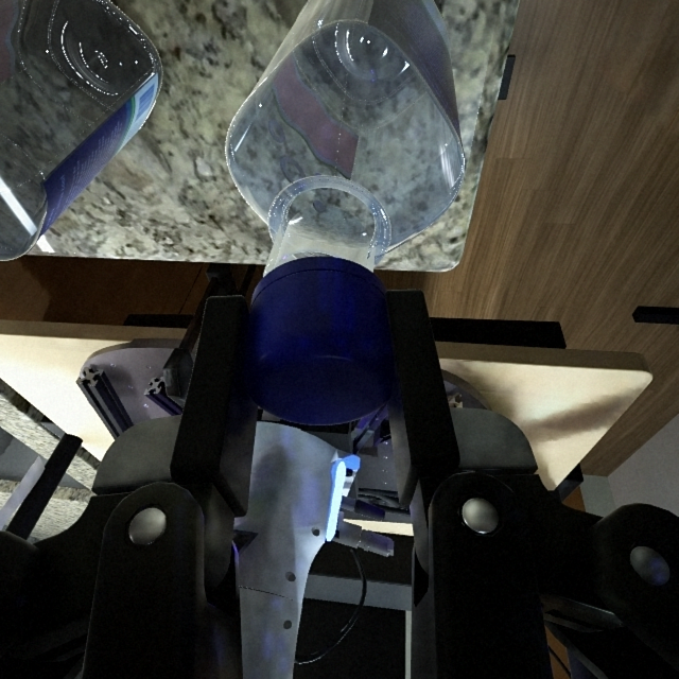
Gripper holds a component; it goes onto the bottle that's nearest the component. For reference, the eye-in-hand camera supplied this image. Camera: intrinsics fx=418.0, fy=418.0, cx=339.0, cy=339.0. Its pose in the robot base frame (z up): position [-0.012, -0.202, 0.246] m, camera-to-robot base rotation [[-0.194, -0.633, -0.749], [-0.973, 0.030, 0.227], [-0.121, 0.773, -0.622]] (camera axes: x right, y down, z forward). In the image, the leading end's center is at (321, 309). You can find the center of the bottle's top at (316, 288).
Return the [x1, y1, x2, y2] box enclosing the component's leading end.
[251, 254, 389, 351]
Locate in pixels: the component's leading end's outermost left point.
(251, 301)
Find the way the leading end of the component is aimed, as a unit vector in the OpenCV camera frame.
[-0.03, -0.77, 0.63]
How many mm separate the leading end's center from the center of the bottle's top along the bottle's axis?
6.2 mm
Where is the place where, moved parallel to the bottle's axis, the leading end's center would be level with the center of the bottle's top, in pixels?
(325, 289)
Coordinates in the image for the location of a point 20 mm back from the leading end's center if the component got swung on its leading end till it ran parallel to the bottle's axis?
(305, 384)
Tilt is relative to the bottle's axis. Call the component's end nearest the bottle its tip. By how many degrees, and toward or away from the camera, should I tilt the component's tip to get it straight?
2 degrees, toward the camera.
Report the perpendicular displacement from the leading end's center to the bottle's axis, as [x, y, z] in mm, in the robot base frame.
[0.5, 1.9, 0.0]
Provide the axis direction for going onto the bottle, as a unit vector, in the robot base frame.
[0.00, 0.00, -1.00]
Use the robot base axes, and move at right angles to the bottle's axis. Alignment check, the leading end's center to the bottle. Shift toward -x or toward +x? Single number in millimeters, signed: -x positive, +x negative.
-0.5
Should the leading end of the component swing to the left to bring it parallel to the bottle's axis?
No
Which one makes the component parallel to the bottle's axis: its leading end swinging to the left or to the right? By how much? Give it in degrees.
Right, 9 degrees
